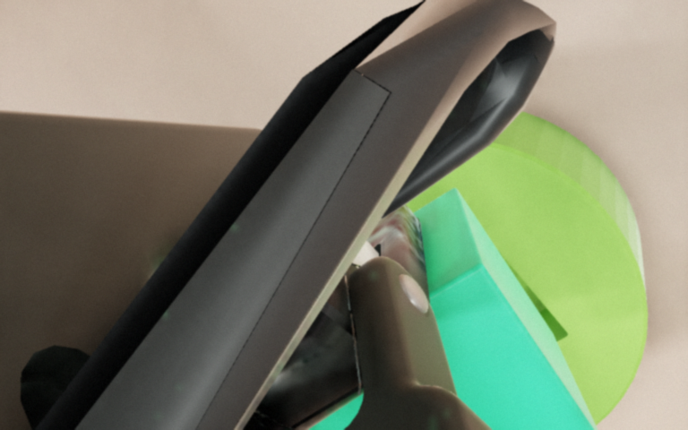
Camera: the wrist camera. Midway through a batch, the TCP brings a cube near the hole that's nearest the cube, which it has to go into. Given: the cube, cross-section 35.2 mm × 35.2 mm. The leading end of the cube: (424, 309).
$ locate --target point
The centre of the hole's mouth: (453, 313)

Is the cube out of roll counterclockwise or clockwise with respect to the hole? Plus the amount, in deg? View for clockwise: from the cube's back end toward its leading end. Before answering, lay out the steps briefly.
Across its leading end, its midline runs from (347, 354) to (506, 262)
Matched to the hole, that would run from (355, 364) to (498, 252)
So it's rolled about 8° clockwise
Answer: Clockwise, 8°
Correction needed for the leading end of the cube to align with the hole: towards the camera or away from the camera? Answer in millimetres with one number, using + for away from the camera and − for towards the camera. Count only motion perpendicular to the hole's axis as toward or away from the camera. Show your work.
Leading end at (424, 309), hole at (453, 313)
Gap along the axis ≈ 27.5 mm
Pushed straight in, it lands at (452, 252)
Its miss has a component of 55.7 px towards the camera
Scale that way ≈ 3.93 px/mm
Offset = 55.7 / 3.93 = 14.2 mm
Answer: 14.2
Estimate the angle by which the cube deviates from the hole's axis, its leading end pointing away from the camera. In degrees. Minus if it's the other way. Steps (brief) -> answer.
Leading end at (424, 309)
10 mm back along its center line: (428, 335)
If it were straight, that would be at (412, 336)
The difference has a component of 6.0 px towards the camera
At about 4.81 px/mm, that's 6.0 / 4.81 = 1.2 mm
Its back end leans asin(1.2 / 10) = 7° that way, so its leading end points away from the camera
Answer: 7
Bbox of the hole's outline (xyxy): [346, 209, 569, 406]
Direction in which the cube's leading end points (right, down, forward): [0.04, -0.33, 0.94]
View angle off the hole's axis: 30°
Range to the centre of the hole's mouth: 17.2 cm
